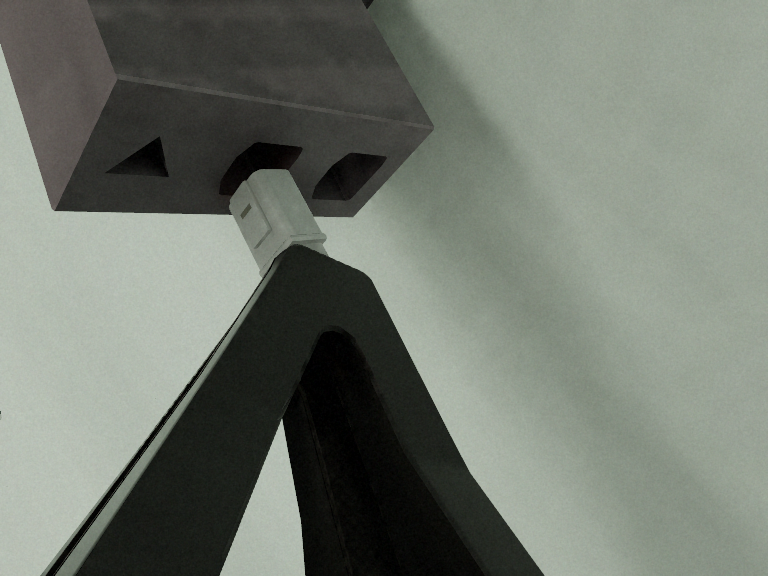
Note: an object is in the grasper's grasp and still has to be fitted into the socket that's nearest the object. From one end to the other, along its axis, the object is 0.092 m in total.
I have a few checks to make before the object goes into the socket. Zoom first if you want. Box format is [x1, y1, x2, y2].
[170, 150, 340, 320]
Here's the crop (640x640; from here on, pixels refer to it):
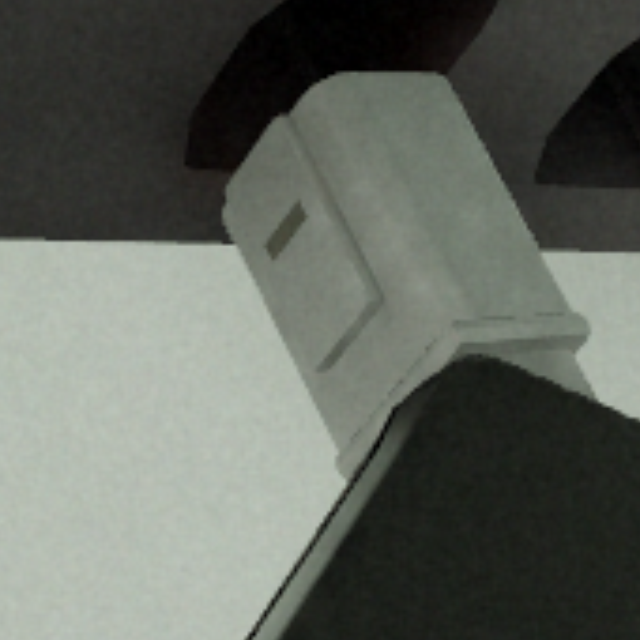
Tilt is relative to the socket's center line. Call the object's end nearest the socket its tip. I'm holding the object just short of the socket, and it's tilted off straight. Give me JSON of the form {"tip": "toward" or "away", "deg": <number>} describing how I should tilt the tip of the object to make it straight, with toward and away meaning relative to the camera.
{"tip": "away", "deg": 2}
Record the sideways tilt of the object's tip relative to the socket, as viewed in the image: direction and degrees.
Left, 3°
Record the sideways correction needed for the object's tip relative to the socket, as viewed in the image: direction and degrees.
Right, 3°
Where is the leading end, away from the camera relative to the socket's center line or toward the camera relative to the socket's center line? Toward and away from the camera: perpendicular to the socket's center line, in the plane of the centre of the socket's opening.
Away
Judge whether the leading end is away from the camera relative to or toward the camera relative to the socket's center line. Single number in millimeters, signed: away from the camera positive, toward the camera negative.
1.6
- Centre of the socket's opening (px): (332, 79)
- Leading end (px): (326, 150)
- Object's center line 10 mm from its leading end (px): (420, 332)
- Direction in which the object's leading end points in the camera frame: [-0.46, -0.83, 0.30]
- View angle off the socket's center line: 57°
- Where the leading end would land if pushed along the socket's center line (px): (309, 110)
